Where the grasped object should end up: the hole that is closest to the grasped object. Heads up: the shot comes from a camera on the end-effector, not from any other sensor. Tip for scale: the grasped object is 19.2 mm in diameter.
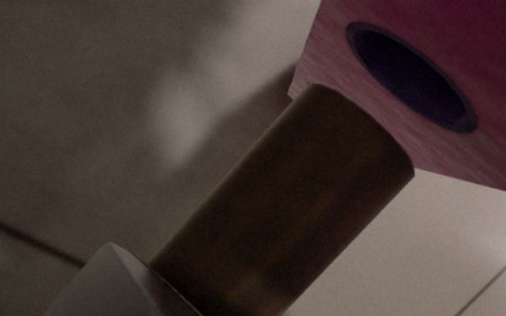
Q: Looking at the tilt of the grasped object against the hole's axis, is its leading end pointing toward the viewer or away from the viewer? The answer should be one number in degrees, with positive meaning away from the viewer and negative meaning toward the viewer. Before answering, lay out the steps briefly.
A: Leading end at (364, 125)
30 mm back along its center line: (220, 279)
If it were straight, that would be at (223, 282)
The difference has a component of 0.8 px toward the viewer
At about 2.48 px/mm, that's 0.8 / 2.48 = 0.3 mm
Its back end leans asin(0.3 / 30) = 1° that way, so its leading end points away from the viewer
Final answer: +1
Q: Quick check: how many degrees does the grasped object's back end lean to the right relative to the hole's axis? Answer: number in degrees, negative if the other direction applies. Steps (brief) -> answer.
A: Leading end at (364, 125)
30 mm back along its center line: (220, 279)
If it were straight, that would be at (223, 282)
The difference has a component of 3.8 px to the left
At about 6.93 px/mm, that's 3.8 / 6.93 = 0.5 mm
Its back end leans asin(0.5 / 30) = 1° that way, so its leading end points to the right
Final answer: -1
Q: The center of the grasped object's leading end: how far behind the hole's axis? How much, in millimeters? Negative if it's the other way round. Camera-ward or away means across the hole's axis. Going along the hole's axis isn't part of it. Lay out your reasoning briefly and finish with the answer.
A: Leading end at (364, 125), hole at (406, 79)
Gap along the axis ≈ 9.2 mm
Pushed straight in, it lands at (409, 74)
Its miss has a component of 5.8 px toward the viewer
Scale that way ≈ 2.28 px/mm
Offset = 5.8 / 2.28 = 2.5 mm
Final answer: -2.5
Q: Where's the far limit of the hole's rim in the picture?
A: (394, 93)
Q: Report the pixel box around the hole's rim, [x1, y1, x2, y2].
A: [353, 29, 466, 126]
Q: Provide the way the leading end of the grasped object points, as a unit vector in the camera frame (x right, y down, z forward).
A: [0.67, -0.74, -0.08]
